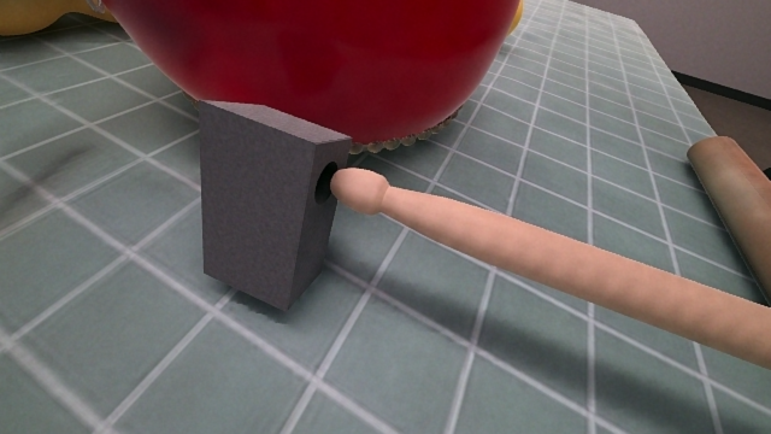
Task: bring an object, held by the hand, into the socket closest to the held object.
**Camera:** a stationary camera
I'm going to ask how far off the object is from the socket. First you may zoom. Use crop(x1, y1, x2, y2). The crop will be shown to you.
crop(290, 100, 510, 320)
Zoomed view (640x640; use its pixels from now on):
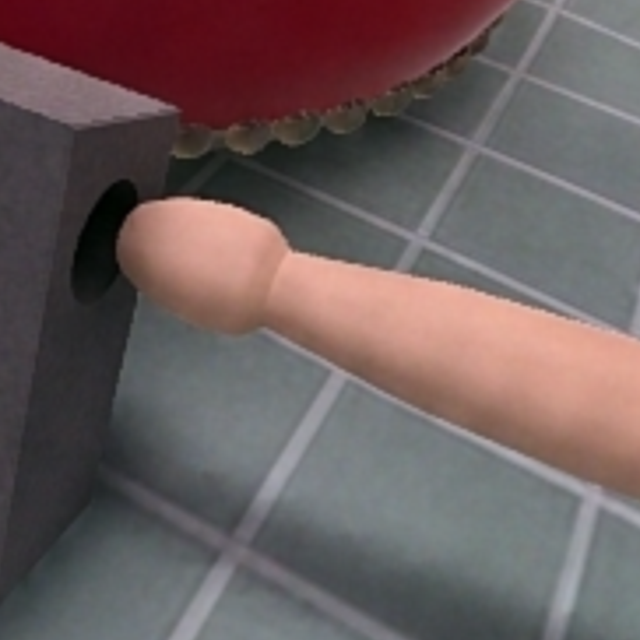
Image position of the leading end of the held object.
(126, 234)
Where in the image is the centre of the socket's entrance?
(107, 243)
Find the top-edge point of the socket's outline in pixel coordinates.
(130, 180)
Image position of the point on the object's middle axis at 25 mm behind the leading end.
(331, 309)
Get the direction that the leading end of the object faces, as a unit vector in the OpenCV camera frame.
[-0.93, -0.35, 0.12]
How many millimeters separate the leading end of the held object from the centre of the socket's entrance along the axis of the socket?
0.7 mm
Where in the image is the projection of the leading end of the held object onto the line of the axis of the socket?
(112, 245)
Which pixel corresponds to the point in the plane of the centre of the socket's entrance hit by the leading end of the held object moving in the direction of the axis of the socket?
(121, 232)
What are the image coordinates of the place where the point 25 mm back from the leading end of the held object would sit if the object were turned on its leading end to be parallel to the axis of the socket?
(329, 313)
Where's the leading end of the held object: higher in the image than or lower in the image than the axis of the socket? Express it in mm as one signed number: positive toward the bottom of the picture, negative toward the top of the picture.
-1.7
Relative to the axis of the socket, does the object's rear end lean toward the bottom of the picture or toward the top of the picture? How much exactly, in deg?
1° up
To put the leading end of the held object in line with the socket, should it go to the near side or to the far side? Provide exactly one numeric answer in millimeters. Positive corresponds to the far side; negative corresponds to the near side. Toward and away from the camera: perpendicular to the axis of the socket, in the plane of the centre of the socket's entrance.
-2.8
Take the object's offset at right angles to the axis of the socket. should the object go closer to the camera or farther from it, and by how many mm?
closer to the camera, 2.8 mm
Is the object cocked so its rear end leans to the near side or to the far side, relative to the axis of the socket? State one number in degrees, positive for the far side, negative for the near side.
0
